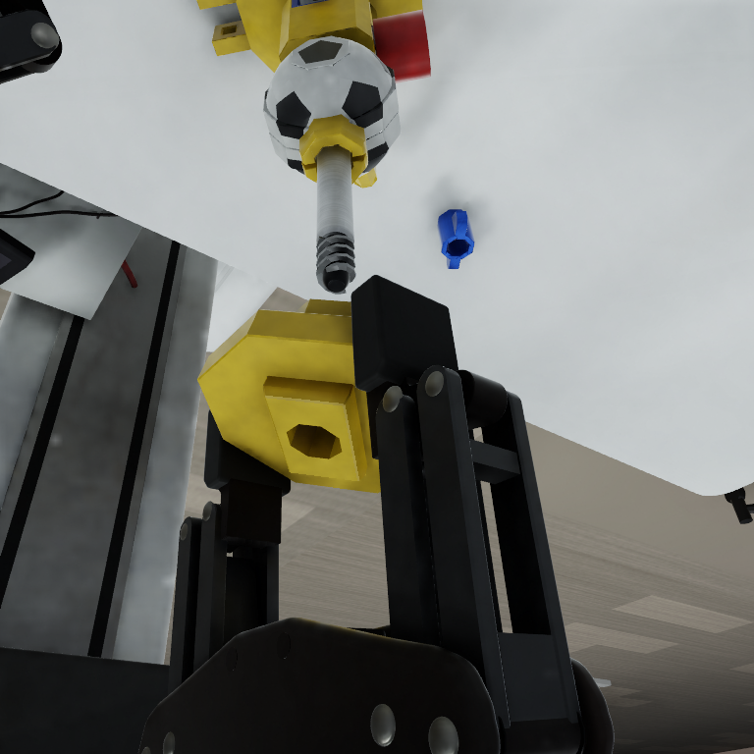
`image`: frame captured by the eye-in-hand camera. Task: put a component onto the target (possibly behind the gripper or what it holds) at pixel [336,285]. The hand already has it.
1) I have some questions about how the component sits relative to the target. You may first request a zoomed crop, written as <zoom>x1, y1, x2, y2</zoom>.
<zoom>210, 220, 480, 490</zoom>
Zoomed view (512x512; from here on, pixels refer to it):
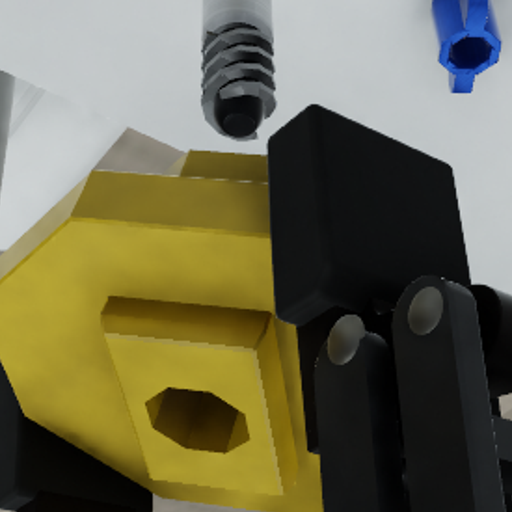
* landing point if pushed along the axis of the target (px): [252, 91]

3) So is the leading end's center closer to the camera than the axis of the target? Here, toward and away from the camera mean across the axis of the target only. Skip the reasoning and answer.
yes

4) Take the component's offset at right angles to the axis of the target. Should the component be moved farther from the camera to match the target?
Yes
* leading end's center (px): [256, 241]
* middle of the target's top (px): [239, 125]
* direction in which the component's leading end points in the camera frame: [0.20, -0.74, 0.64]
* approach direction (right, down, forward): [-0.05, -0.80, 0.60]
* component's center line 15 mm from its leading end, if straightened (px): [259, 345]

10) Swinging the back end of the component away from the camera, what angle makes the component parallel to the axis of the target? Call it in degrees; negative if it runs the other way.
4

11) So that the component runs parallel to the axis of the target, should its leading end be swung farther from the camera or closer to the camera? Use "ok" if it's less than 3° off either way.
closer
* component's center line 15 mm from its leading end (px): [225, 337]

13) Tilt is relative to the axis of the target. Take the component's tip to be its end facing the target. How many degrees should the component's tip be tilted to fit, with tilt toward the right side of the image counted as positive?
-15°

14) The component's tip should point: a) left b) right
a
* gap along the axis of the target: 25.2 mm

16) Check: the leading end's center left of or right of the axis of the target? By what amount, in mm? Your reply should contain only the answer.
1.9 mm right

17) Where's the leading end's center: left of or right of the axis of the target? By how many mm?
1.9 mm right
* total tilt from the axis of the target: 15°
